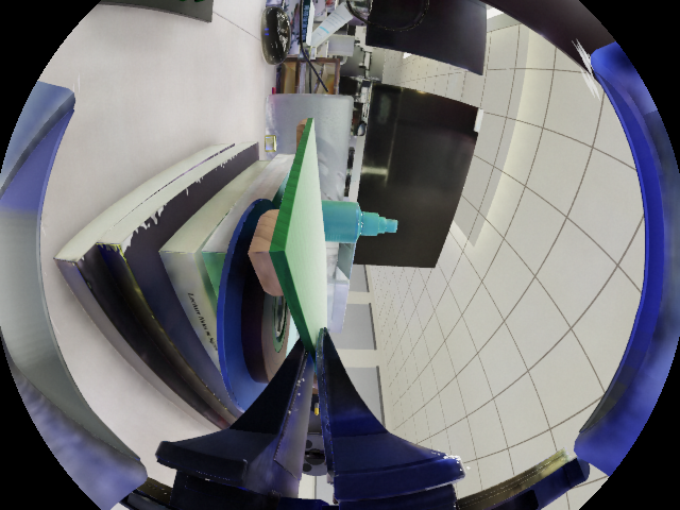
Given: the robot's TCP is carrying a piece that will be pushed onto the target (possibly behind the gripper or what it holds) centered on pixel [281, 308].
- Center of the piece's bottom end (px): [302, 254]
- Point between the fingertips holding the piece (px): [312, 333]
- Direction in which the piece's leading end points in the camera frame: [-1.00, 0.06, -0.01]
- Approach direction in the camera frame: [-1.00, -0.06, -0.06]
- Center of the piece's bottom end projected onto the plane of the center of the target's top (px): [284, 252]
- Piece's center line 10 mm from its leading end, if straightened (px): [318, 255]

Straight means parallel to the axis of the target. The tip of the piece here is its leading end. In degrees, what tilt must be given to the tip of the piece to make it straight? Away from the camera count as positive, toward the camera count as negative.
-4°

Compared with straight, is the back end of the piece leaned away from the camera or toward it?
Toward the camera

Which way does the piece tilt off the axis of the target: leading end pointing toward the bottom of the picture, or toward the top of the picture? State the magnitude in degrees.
Down, 6 deg

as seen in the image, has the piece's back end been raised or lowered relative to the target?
it's been raised.
